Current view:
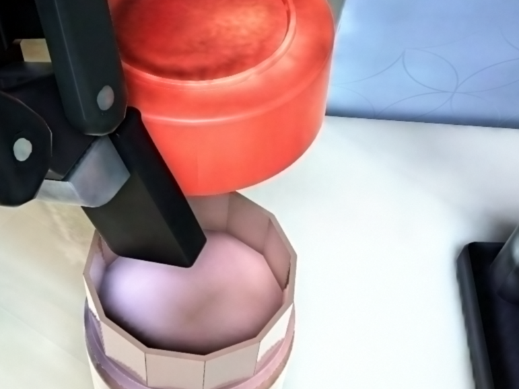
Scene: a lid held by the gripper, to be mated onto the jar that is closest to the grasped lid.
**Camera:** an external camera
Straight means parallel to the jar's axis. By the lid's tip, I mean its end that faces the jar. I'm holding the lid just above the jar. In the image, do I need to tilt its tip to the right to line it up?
No
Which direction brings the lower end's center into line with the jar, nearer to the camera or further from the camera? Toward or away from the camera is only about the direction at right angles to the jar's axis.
Nearer
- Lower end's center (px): (195, 93)
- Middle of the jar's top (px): (191, 264)
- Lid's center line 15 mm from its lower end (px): (194, 37)
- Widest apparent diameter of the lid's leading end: 262 px
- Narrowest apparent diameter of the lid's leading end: 187 px
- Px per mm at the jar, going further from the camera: 3.7
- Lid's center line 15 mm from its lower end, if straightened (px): (196, 36)
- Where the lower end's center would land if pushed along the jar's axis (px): (192, 186)
